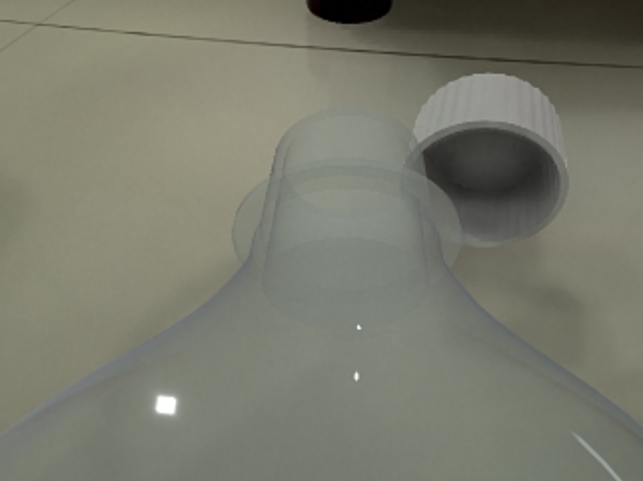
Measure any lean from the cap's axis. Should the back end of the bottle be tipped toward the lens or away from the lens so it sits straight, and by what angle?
Away from the lens, 2°
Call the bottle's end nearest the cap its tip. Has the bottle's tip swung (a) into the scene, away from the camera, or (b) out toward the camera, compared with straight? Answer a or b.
a
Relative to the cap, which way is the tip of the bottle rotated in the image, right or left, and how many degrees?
Left, 15 degrees
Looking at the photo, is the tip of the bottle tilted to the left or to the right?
To the left.
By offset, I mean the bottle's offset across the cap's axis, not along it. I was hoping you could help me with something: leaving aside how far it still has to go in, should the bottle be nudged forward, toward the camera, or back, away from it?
back
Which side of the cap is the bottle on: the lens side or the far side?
the lens side
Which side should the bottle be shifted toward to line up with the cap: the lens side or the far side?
the far side
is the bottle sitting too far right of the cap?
no
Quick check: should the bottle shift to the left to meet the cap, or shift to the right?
It should shift to the right.
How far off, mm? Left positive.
23.5 mm
